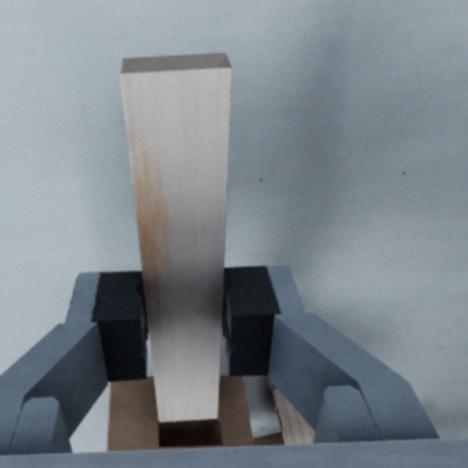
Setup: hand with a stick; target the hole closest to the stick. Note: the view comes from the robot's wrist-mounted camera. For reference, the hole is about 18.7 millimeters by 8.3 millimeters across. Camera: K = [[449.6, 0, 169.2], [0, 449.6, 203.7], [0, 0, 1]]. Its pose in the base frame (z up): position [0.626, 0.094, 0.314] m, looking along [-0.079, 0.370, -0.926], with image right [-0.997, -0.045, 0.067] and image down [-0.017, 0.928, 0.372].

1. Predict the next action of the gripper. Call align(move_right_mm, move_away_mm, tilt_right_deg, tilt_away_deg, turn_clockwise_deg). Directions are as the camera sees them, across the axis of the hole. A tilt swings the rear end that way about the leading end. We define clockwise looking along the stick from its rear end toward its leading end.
align(2.4, -5.2, 8, -7, 0)
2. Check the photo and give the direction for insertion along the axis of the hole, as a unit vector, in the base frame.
[0.00, 0.91, -0.41]
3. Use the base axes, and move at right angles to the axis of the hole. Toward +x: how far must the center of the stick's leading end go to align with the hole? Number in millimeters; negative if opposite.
-0.5
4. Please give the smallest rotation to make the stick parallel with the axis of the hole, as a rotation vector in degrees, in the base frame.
[-9, -2, -5]
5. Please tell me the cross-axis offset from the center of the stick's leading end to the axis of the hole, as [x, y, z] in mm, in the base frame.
[-0.5, 2.3, 5.2]
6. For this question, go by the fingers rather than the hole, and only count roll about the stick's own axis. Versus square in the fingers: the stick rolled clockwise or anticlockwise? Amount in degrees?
1° anticlockwise
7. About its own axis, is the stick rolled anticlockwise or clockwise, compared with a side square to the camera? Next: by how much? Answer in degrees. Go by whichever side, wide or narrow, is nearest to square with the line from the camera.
2° anticlockwise
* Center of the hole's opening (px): [189, 430]
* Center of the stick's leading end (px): [187, 408]
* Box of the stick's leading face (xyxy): [158, 396, 217, 422]
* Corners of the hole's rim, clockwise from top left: [158, 416], [219, 415], [222, 445], [158, 447]
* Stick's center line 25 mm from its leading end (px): [186, 360]
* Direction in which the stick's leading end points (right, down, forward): [0.04, 0.80, 0.60]
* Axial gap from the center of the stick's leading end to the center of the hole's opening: 1.6 mm
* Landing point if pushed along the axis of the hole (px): [187, 410]
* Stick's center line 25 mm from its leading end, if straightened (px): [196, 373]
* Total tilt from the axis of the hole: 11°
